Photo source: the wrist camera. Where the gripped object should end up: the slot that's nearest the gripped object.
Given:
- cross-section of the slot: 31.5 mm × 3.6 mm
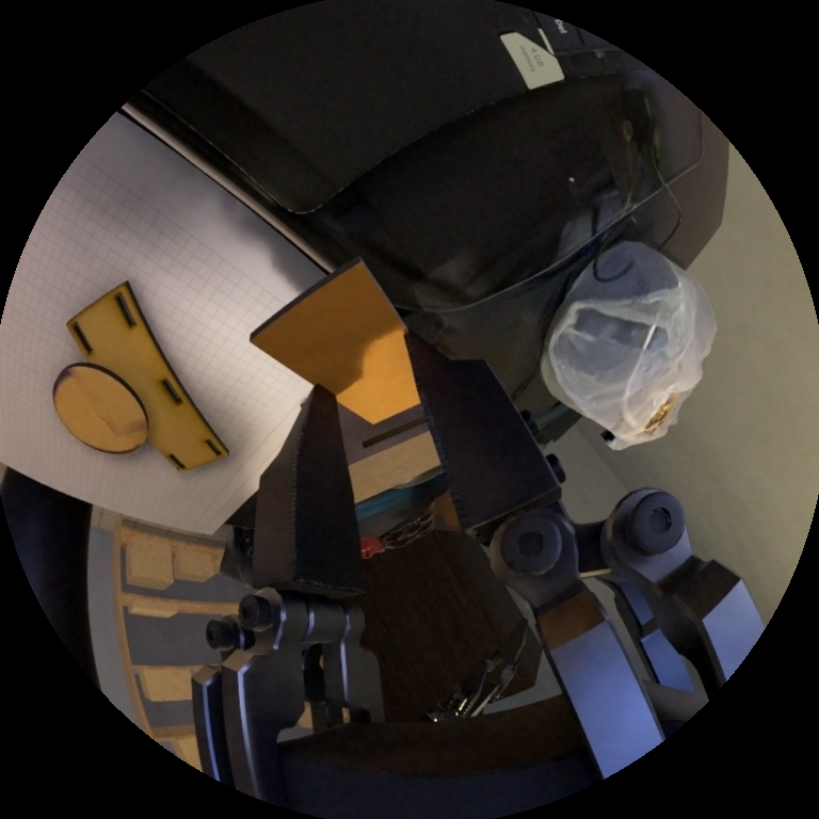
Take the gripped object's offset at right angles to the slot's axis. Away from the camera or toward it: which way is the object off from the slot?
toward
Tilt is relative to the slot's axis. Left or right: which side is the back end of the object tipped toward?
Left
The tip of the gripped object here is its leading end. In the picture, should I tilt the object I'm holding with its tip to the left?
Yes
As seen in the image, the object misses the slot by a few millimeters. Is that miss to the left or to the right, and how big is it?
To the right, 5.5 mm
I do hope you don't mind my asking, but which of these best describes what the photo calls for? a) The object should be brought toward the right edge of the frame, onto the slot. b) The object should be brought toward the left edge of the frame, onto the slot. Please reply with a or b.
b
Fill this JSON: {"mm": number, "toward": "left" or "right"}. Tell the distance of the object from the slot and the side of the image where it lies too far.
{"mm": 5.5, "toward": "right"}
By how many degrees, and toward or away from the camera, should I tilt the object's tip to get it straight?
15 degrees, toward the camera.
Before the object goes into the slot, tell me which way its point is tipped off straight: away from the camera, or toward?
Away
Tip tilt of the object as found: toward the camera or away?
As found, the tip is tilted 15° away from the camera.
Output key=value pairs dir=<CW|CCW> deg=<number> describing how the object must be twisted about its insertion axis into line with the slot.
dir=CCW deg=13
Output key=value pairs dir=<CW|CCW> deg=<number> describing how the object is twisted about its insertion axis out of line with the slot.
dir=CW deg=13
